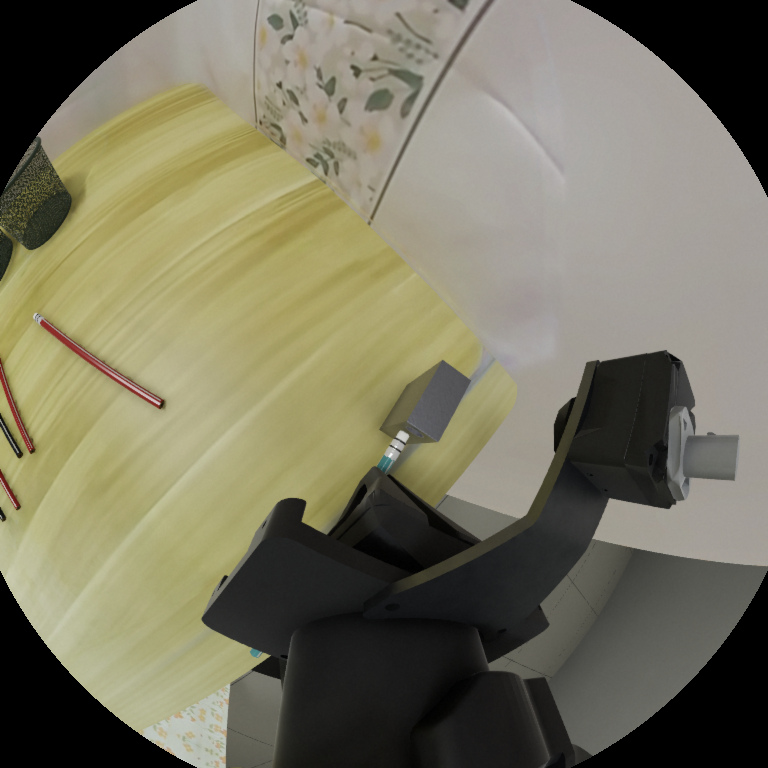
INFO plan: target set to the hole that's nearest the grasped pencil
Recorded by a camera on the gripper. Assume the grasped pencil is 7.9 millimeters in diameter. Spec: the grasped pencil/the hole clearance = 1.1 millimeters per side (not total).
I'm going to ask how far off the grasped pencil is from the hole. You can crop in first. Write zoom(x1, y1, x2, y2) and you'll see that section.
zoom(370, 400, 470, 500)
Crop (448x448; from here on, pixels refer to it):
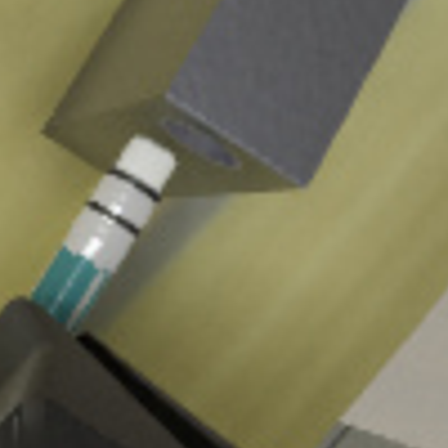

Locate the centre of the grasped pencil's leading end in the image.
(156, 147)

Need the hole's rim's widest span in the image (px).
79

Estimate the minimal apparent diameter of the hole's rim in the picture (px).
17

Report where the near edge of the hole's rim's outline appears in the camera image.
(205, 136)

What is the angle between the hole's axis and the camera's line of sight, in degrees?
77

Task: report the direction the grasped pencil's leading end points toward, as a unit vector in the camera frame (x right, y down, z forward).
[0.53, -0.81, 0.26]

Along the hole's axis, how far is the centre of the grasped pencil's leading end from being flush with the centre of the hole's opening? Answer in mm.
3.0 mm

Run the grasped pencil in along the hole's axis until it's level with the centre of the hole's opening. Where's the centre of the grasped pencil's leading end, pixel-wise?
(168, 128)

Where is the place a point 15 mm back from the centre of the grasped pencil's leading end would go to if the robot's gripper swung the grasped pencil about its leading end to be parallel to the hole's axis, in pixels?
(96, 245)

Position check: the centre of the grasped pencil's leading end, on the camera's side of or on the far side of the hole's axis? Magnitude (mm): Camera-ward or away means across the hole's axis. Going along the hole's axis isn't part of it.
Unclear from this view: somewhere between 4.0 mm to the camera's side and 8.0 mm to the far side. I'd look again from closer, or from another side.

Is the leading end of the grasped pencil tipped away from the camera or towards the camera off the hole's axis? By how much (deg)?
3° towards
